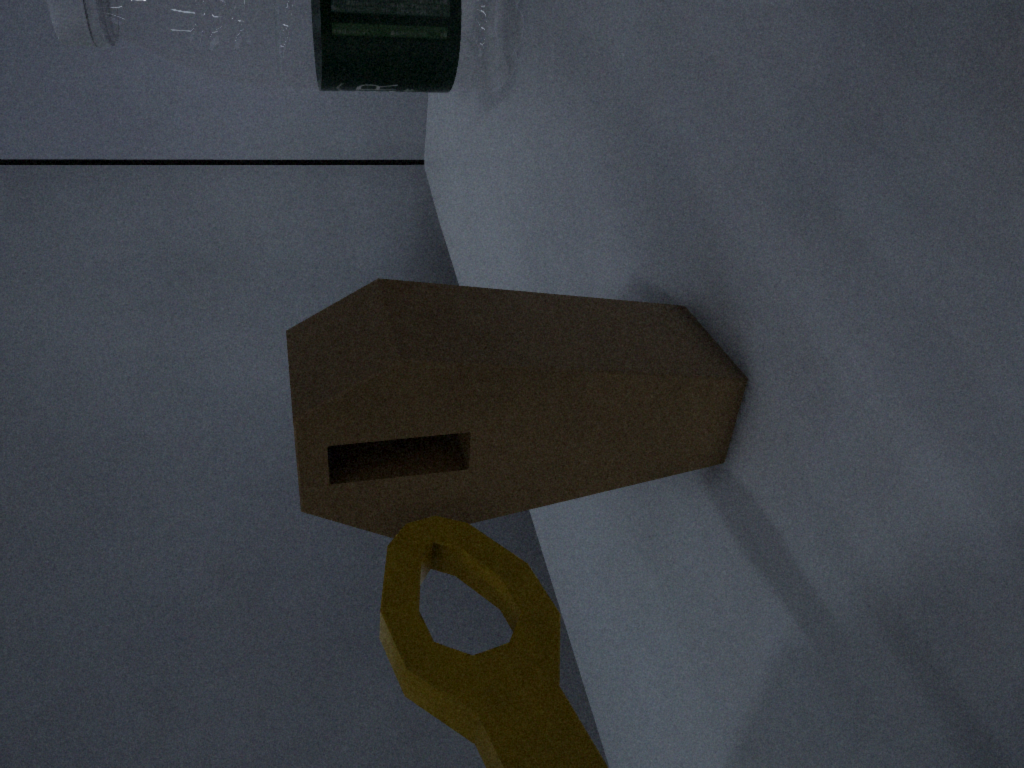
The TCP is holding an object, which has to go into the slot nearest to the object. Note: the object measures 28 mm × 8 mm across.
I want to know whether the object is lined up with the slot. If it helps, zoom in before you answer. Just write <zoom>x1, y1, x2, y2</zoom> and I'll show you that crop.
<zoom>170, 228, 710, 768</zoom>
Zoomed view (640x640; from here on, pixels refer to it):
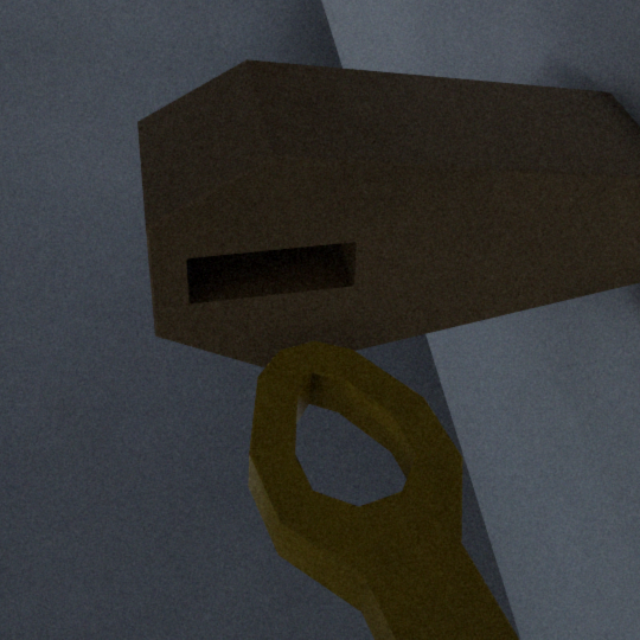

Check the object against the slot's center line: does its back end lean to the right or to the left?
right

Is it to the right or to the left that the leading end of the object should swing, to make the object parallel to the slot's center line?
right

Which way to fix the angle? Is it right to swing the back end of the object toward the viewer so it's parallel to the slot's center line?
yes

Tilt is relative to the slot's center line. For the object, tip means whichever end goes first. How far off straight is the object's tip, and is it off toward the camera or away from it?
5°, toward the camera

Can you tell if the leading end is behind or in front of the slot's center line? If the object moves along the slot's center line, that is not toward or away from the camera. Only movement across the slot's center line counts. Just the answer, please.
in front

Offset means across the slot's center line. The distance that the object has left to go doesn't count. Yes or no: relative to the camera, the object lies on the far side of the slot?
No

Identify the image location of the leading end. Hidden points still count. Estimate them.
(295, 361)

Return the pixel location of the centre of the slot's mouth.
(273, 272)

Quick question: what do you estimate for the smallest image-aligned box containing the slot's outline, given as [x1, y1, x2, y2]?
[186, 241, 356, 304]

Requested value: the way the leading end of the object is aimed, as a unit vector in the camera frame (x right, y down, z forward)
[-0.45, -0.57, 0.69]

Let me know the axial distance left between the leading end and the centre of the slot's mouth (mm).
25.0

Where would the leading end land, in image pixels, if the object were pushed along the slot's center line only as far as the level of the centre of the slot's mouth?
(272, 265)

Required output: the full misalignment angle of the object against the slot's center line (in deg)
13
